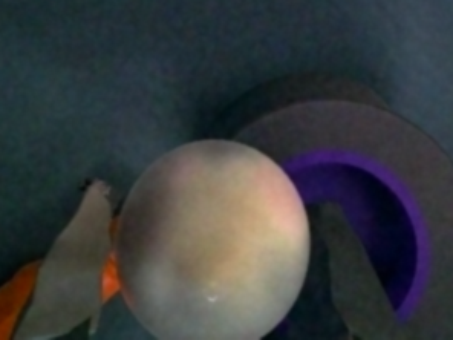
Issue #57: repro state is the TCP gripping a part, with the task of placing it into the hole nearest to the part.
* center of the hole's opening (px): (332, 249)
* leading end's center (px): (214, 235)
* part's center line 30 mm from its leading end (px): (205, 280)
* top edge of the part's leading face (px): (215, 138)
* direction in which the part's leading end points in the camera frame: [-0.03, 0.08, 1.00]
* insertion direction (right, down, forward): [0.03, 0.10, 0.99]
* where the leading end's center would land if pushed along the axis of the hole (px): (223, 217)
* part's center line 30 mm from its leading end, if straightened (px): (193, 276)

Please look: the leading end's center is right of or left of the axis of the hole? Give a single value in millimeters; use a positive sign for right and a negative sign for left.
-25.6

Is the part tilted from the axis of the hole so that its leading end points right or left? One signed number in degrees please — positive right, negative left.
-4

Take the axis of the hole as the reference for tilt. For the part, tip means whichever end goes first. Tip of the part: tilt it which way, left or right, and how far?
4° to the right

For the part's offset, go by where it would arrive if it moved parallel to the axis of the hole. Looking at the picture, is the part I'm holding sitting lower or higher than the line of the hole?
higher

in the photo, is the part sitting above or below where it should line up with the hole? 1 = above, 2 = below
1

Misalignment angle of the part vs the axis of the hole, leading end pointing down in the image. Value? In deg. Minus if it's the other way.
-1
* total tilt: 4 deg
